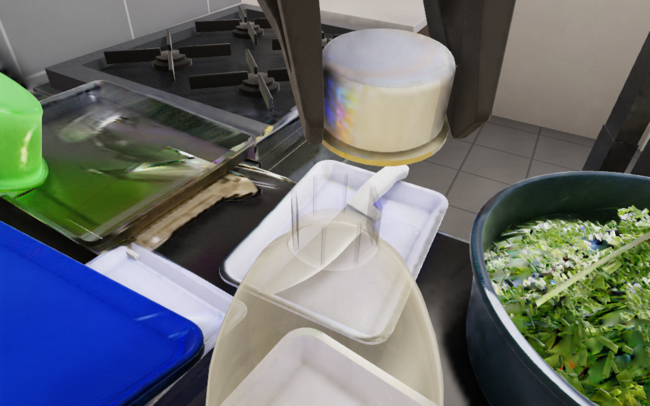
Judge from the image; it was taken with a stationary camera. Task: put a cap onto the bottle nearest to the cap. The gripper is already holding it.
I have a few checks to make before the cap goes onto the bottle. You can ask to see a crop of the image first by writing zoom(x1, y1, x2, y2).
zoom(230, 0, 550, 320)
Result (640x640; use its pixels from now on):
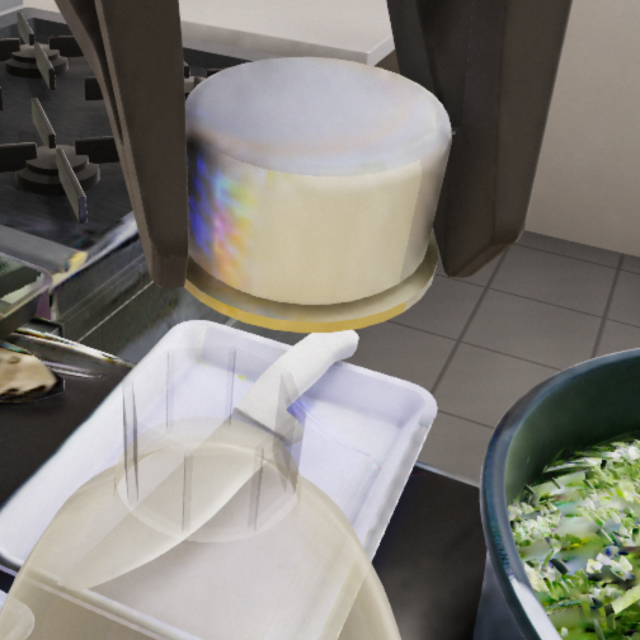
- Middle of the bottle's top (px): (212, 396)
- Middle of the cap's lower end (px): (300, 248)
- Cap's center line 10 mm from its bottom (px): (308, 175)
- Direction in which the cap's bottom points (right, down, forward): [-0.01, 0.72, 0.70]
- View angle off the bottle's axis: 53°
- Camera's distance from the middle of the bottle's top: 11.8 cm
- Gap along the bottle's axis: 21.3 mm
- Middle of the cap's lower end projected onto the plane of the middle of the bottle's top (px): (283, 387)
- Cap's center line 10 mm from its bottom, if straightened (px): (309, 171)
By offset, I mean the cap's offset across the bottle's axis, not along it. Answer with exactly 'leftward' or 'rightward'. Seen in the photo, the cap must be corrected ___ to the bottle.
leftward
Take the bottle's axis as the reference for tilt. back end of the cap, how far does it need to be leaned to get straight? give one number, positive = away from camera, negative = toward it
+6°
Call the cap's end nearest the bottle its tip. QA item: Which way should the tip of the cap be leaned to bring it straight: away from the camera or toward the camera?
The tip should be leaned 6° toward the camera.
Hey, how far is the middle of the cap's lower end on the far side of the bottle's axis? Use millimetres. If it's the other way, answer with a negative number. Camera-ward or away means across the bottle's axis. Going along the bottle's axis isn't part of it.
3.4
